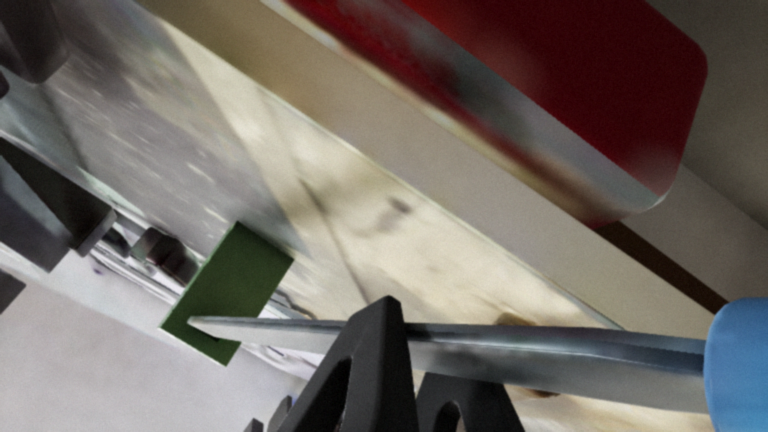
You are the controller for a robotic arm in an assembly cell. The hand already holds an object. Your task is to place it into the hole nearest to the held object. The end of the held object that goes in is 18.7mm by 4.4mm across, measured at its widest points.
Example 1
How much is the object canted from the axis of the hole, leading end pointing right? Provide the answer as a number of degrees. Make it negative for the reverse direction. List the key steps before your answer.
Leading end at (203, 326)
50 mm back along its center line: (229, 329)
If it were straight, that would be at (219, 326)
The difference has a component of 10.9 px right
At about 2.25 px/mm, that's 10.9 / 2.25 = 4.8 mm
Its rear end leans asin(4.8 / 50) = 6° that way, so its leading end points left
Answer: -6

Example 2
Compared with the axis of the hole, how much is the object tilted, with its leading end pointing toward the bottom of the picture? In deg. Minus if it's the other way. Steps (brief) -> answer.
Leading end at (203, 326)
50 mm back along its center line: (229, 329)
If it were straight, that would be at (219, 326)
The difference has a component of 3.0 px toward the bottom of the picture
At about 2.25 px/mm, that's 3.0 / 2.25 = 1.3 mm
Its rear end leans asin(1.3 / 50) = 1° that way, so its leading end points toward the top of the picture
Answer: -1

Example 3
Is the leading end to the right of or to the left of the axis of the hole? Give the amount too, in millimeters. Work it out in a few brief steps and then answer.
Leading end at (203, 326), hole at (209, 330)
Gap along the axis ≈ 6.6 mm
Pushed straight in, it lands at (201, 326)
Its miss has a component of 7.8 px left
Scale that way ≈ 1.89 px/mm
Offset = 7.8 / 1.89 = 4.1 mm
Answer: 4.1 mm left

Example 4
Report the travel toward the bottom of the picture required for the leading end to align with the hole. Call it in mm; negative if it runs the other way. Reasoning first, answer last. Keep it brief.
Leading end at (203, 326), hole at (209, 330)
Gap along the axis ≈ 6.6 mm
Pushed straight in, it lands at (201, 326)
Its miss has a component of 3.7 px toward the top of the picture
Scale that way ≈ 1.86 px/mm
Offset = 3.7 / 1.86 = 2.0 mm
Answer: 2.0

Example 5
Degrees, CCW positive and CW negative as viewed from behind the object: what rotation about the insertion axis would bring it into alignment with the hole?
-5°

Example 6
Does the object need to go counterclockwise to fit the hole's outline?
No
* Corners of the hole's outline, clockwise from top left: (196, 316), (228, 335), (221, 344), (190, 325)
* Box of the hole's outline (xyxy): [190, 316, 228, 344]
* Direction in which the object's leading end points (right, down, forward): [-0.53, 0.15, 0.83]
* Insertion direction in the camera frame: [-0.45, 0.19, 0.87]
